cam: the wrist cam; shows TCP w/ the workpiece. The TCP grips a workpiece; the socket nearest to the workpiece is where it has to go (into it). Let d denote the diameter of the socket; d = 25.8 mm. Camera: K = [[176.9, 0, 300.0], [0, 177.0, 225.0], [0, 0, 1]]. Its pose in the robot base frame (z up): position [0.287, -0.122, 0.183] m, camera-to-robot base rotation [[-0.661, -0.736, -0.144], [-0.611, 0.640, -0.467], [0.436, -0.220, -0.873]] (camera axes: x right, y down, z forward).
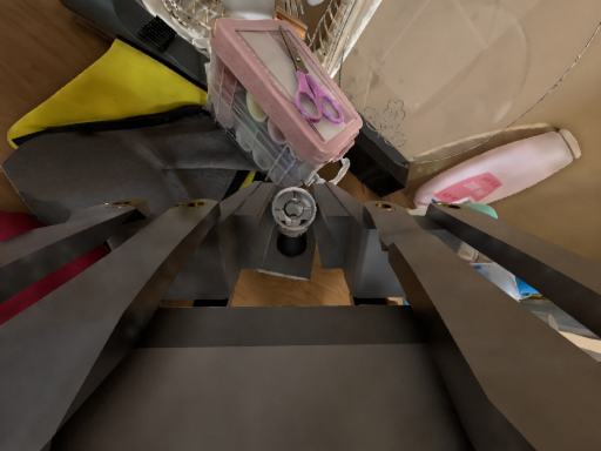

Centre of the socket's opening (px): [291, 240]
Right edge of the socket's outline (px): [308, 240]
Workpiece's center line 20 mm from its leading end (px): [293, 213]
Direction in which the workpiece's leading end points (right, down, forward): [-0.05, 0.15, 0.99]
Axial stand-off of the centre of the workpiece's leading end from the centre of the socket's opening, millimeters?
Hard to tell from nearly end-on: probably 7 to 21 mm. A side view would settle it.
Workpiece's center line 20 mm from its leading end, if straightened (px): [293, 208]
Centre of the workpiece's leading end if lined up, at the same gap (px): [291, 235]
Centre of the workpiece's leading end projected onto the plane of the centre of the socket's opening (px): [293, 226]
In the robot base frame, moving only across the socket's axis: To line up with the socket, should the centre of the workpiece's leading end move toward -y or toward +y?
+y
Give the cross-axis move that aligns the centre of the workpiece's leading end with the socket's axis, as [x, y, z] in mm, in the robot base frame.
[-7.2, 9.4, 0.5]
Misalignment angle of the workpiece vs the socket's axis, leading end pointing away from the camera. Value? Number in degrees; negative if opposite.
9.6
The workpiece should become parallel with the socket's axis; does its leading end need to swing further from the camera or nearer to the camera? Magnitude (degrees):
9.6° nearer
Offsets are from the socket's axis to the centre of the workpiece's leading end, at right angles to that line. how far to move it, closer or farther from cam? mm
closer, 12 mm
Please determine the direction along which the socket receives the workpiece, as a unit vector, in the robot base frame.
[-0.34, -0.21, -0.92]
